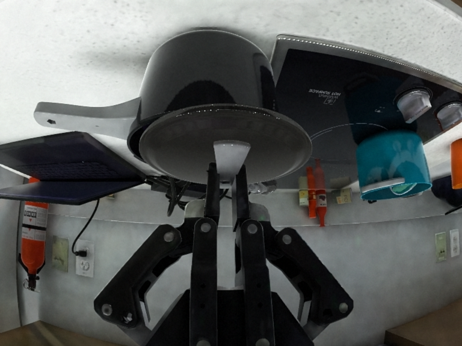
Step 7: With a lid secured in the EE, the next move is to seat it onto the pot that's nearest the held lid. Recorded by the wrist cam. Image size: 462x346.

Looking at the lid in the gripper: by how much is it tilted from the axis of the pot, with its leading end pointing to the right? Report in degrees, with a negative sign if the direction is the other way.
0
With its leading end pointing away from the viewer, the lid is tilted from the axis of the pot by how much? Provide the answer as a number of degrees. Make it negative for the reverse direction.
+4
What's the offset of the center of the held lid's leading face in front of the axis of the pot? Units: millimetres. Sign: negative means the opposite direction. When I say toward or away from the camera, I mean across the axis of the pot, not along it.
+15.3
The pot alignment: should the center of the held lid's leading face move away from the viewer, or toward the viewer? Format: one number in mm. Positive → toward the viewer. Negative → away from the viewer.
-15.3
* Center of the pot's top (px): (204, 153)
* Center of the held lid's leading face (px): (225, 152)
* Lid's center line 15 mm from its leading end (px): (225, 173)
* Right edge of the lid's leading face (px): (304, 156)
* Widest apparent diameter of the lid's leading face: 167 px
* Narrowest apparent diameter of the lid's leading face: 77 px
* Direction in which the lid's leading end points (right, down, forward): [0.00, -0.94, 0.35]
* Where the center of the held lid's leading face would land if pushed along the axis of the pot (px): (225, 146)
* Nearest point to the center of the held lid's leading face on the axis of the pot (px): (204, 159)
